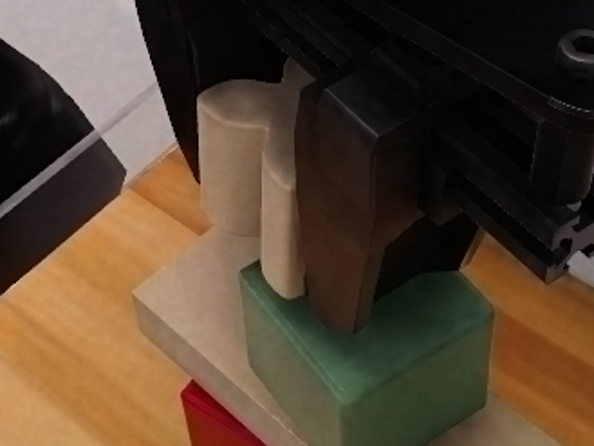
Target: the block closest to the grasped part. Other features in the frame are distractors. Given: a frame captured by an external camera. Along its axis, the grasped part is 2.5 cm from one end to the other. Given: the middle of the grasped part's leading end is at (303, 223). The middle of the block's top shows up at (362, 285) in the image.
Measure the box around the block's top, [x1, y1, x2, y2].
[233, 185, 498, 399]

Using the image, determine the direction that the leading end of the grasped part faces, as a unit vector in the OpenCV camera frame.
[0.05, 0.71, 0.70]

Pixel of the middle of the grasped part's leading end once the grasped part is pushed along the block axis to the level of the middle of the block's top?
(304, 235)

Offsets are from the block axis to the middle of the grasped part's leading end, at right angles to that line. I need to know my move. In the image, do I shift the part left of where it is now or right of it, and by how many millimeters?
Right of it, 8.9 mm

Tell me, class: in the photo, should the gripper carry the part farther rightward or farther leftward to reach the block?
It should carry it farther rightward.

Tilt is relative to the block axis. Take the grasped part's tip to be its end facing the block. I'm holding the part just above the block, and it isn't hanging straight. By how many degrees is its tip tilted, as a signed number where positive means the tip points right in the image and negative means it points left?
-4°

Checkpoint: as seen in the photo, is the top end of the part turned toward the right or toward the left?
right

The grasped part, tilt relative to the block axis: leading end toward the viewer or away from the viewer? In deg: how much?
Toward, 4°

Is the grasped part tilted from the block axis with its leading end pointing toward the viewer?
Yes

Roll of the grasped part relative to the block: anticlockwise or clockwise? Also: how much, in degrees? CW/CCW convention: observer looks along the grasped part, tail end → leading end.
Anticlockwise, 1°

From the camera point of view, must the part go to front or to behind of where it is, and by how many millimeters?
To front, 10.0 mm

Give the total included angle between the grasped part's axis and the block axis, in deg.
5°
